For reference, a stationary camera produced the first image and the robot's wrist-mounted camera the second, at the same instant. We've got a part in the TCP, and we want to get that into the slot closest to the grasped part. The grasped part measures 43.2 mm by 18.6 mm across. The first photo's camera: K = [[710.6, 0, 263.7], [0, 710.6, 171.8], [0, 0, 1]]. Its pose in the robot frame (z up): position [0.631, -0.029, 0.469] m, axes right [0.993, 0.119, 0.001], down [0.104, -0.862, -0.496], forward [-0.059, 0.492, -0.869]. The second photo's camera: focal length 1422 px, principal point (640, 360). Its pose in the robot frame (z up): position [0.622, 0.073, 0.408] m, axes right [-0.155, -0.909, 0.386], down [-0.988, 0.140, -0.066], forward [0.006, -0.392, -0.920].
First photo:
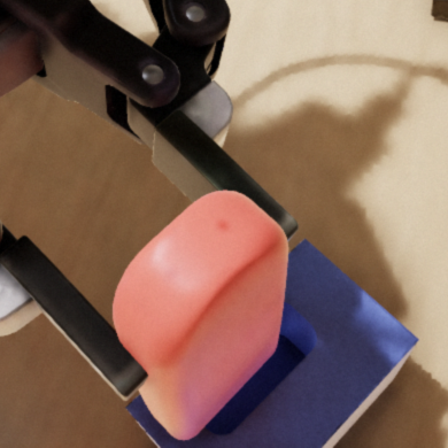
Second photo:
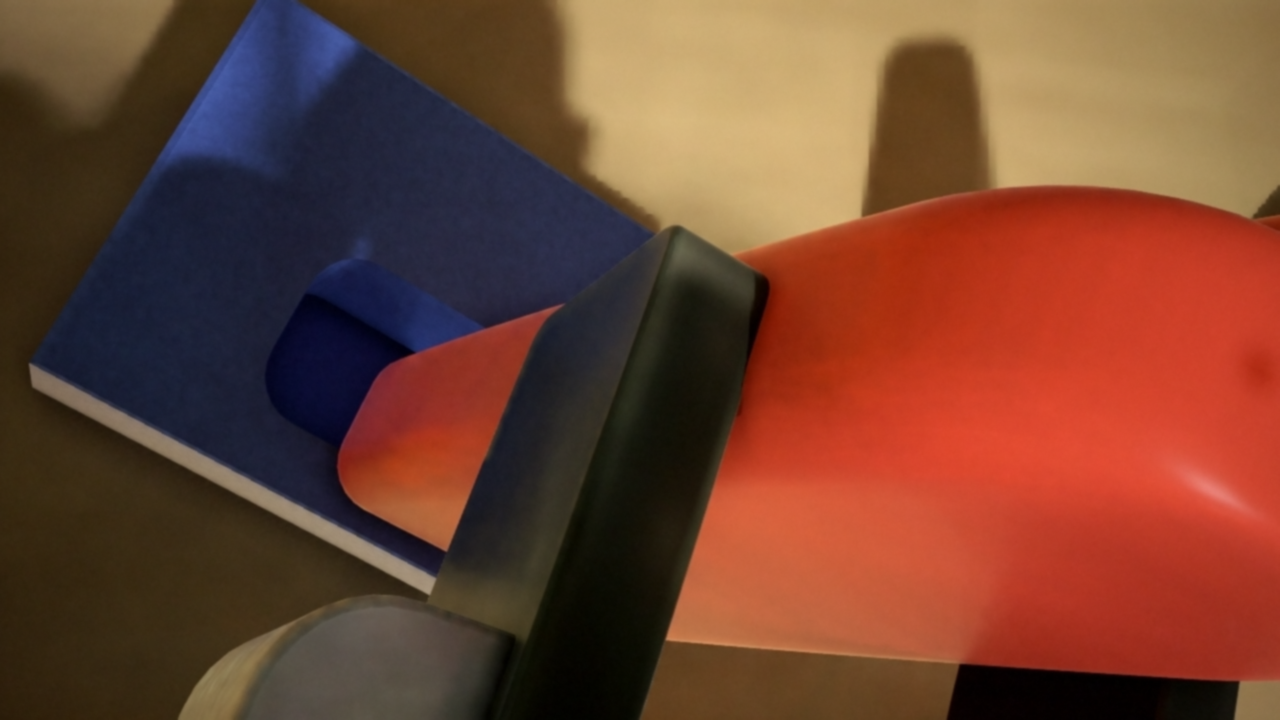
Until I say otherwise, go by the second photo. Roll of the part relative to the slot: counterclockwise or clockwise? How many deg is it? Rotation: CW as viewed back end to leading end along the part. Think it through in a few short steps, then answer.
Across its leading end, its midline runs from (486, 572) to (552, 428)
Matched to the slot, that would run from (484, 571) to (554, 429)
So it's rolled about 1° counterclockwise
Answer: 1° counterclockwise
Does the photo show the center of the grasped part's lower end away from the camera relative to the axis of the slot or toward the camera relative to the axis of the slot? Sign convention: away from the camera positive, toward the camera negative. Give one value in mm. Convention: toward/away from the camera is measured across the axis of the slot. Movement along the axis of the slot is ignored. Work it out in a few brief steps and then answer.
The second photo: leading end at (520, 499), slot at (462, 415)
The first photo: leading end at (214, 371), slot at (251, 364)
Let g be the gap along the axis, d the offset away from the second photo's camera, and s the offset downward in the second photo
s ≈ 9.9 mm
In the second photo it looks 5.6 mm out along the axis: 0.27 g + 0.96 d - 0.1 s = 5.6
In the first photo it looks -1.3 mm out along the axis: 0.25 g - 0.91 d + 0.33 s = -1.3
Solving: g = 3.3 mm, d = 5.9 mm
Answer: 5.9
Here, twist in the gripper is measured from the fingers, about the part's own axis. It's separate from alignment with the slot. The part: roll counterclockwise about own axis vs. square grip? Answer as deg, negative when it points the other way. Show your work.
Across its leading end, its midline runs from (486, 572) to (552, 428)
Square in the fingers, that would run from (487, 572) to (552, 428)
So it's rolled about 0°
Answer: 0
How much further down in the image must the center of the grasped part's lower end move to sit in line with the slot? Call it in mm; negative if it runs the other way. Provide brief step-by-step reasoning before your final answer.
Leading end at (520, 499), slot at (462, 415)
Gap along the axis ≈ 3.3 mm
Pushed straight in, it lands at (511, 498)
Its miss has a component of 84.0 px down in the image
Scale that way ≈ 8.52 px/mm
Offset = 84.0 / 8.52 = 9.9 mm
Answer: -9.9
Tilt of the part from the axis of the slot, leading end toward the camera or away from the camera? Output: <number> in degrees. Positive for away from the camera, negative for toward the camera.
-3
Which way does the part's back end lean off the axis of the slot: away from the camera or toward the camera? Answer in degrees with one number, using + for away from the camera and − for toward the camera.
3
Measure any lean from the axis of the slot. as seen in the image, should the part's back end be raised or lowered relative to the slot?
it should be lowered.
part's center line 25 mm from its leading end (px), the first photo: (212, 354)
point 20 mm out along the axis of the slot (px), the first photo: (249, 346)
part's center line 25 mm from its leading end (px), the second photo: (608, 490)
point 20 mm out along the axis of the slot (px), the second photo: (514, 409)
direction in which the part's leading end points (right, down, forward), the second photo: [-0.43, 0.12, 0.89]
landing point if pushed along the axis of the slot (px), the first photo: (215, 374)
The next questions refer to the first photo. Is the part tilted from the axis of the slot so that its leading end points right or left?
left
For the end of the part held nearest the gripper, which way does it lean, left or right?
right
